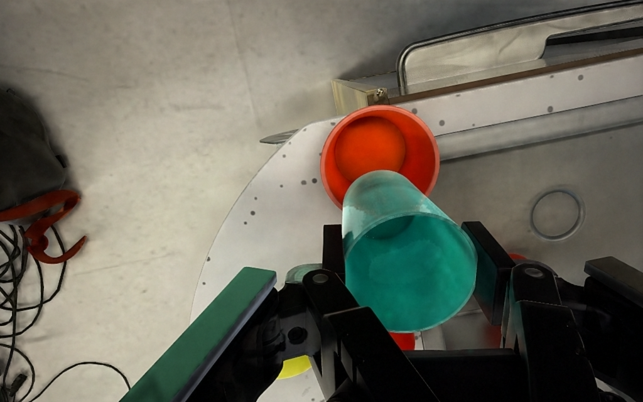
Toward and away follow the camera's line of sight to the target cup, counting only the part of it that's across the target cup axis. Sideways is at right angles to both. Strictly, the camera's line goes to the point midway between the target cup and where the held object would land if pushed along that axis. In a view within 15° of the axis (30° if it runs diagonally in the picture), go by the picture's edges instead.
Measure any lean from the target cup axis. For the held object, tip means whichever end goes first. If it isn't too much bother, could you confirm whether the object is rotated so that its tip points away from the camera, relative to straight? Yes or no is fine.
No

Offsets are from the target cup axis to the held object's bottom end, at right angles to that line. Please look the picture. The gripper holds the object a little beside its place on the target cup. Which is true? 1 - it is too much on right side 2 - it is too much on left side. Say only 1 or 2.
2

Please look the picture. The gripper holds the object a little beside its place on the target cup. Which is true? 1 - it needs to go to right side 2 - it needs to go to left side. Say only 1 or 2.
1

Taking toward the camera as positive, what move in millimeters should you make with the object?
16 mm

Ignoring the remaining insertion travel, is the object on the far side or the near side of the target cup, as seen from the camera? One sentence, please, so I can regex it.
It is on the far side.

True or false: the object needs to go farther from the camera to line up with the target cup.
False
